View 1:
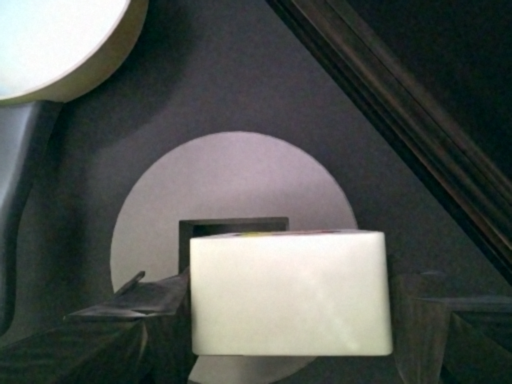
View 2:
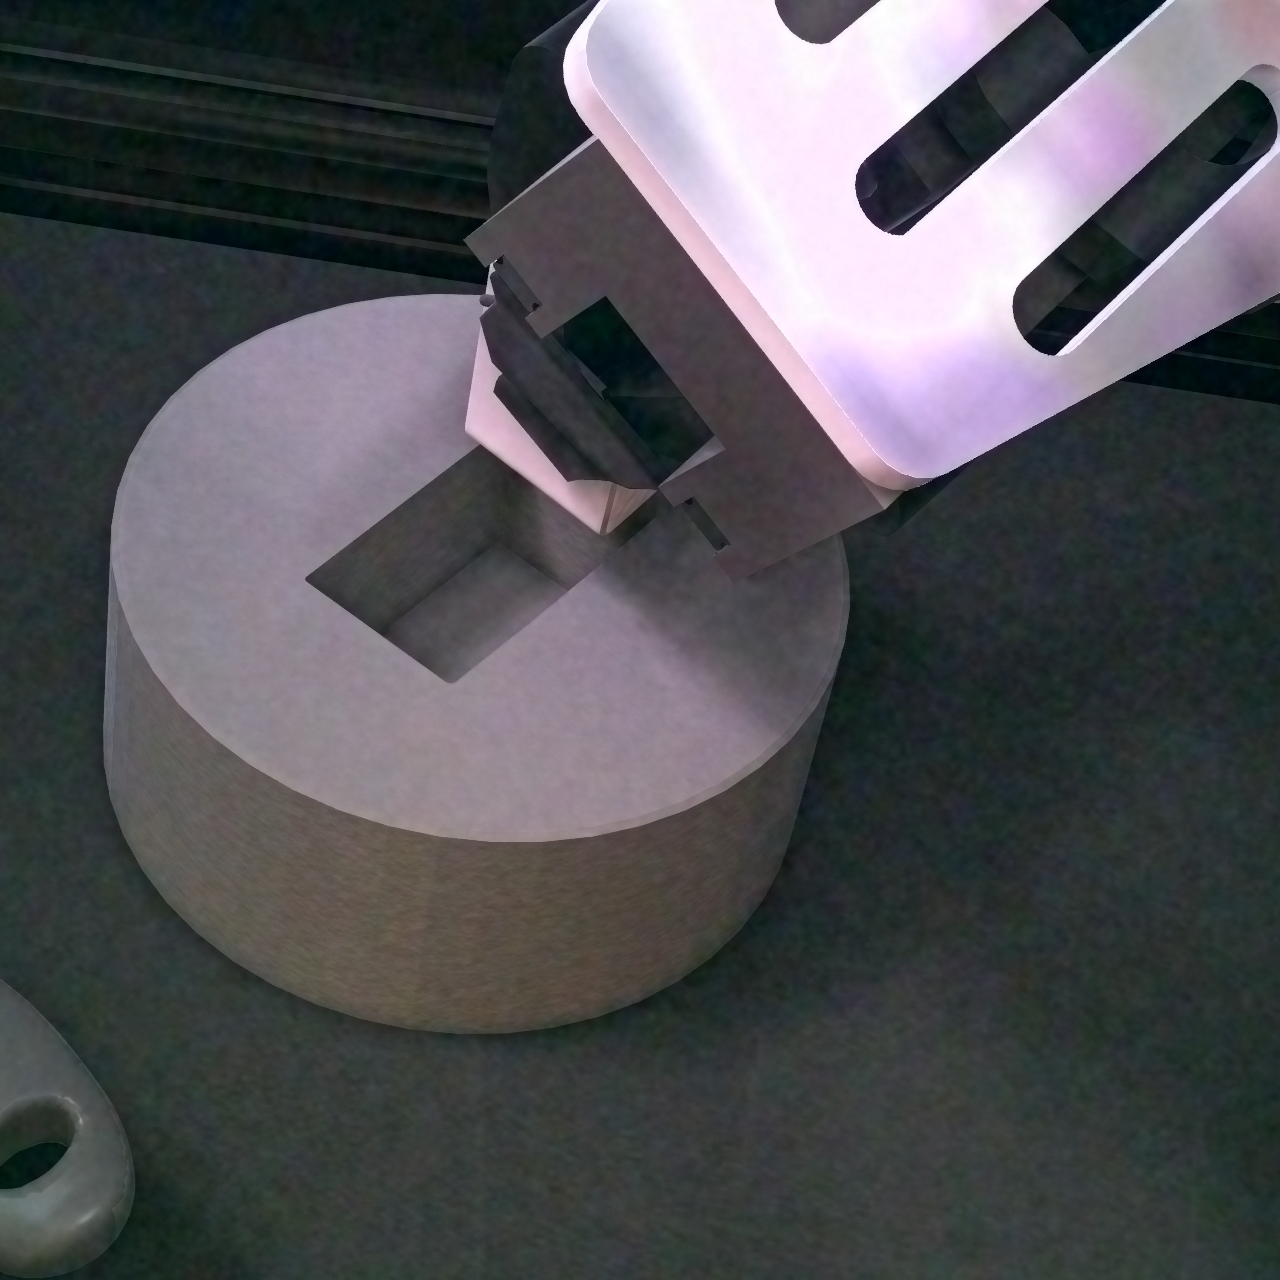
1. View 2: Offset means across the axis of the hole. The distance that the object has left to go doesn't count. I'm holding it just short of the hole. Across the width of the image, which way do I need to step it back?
To the left.
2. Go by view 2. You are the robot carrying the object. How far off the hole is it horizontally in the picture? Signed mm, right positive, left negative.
+13.9 mm
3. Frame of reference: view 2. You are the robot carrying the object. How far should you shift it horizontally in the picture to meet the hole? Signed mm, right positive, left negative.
-13.9 mm
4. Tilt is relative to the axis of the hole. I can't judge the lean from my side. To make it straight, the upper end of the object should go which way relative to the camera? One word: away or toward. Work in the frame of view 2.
away
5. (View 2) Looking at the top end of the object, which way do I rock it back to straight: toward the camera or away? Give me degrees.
Away from the camera, 6.6°
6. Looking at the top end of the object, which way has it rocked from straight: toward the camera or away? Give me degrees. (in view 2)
Toward the camera, 6.6°
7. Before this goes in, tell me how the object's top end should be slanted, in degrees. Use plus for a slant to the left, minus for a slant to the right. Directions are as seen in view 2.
+1.6°
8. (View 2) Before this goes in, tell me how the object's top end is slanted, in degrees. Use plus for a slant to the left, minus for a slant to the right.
-1.6°
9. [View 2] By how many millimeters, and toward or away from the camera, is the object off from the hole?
12.6 mm away from the camera.
